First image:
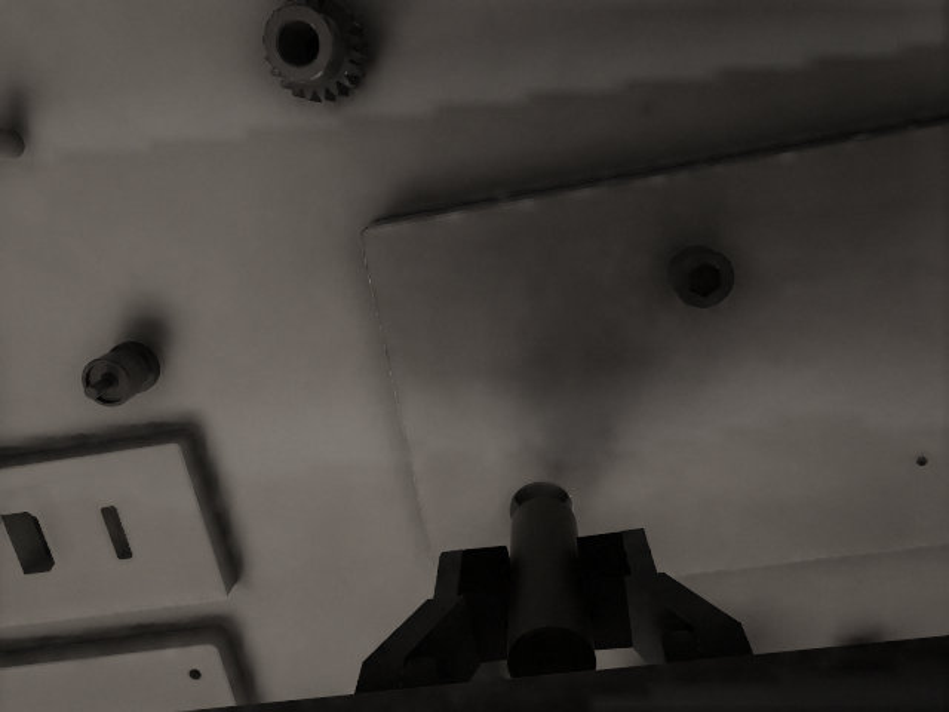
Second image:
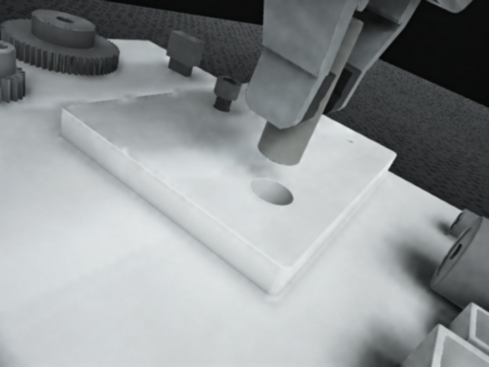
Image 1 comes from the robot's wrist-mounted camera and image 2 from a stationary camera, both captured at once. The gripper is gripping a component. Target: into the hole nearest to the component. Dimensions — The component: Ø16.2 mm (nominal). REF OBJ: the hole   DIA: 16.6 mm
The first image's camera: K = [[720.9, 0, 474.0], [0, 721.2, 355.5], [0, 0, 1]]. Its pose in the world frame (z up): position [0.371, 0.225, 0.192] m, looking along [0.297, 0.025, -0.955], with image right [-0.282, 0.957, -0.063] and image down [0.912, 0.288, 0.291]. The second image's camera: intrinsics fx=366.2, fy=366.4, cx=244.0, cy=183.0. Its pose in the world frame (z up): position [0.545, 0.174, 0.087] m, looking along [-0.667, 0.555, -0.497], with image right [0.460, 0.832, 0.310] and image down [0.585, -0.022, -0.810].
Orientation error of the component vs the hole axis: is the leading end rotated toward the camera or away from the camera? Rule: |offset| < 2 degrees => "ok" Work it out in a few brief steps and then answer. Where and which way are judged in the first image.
If it were straight, the component would be seen about 30° from end-on
It's seen about 31° from end-on
Its tail end leans 31 - 30 = 1° away from the camera, so its leading end points toward the camera
Answer: ok
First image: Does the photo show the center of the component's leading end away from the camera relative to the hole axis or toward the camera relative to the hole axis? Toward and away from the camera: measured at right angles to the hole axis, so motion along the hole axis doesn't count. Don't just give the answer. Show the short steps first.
The first image: leading end at [543, 525], hole at [541, 510]
The second image: leading end at [278, 153], hole at [272, 190]
Let g be the gap along the axis, d the offset away from the first image's camera, and s the offset to the right in the first image
s ≈ 0.3 mm
In the first image it looks 3.6 mm out along the axis: 0.49 g + 0.87 d = 3.6
In the second image it looks 13.1 mm out along the axis: 0.87 g - 0.2 d + 0.44 s = 13.1
Solving: g = 14.0 mm, d = -3.8 mm
Answer: toward
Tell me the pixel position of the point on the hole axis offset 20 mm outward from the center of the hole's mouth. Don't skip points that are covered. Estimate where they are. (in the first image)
[543, 551]
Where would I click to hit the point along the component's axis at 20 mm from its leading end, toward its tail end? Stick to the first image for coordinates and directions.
[546, 572]
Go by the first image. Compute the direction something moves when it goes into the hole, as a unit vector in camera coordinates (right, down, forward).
[0.06, -0.29, 0.95]
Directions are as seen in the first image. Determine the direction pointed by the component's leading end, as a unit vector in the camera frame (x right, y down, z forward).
[0.06, -0.30, 0.95]
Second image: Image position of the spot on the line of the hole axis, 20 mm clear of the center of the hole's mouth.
[292, 144]
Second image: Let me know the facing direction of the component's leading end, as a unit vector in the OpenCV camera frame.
[-0.32, 0.81, 0.50]
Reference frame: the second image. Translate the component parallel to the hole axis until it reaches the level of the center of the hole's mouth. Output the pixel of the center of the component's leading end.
[265, 185]
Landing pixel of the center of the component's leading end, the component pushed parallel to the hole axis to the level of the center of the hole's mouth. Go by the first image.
[542, 498]
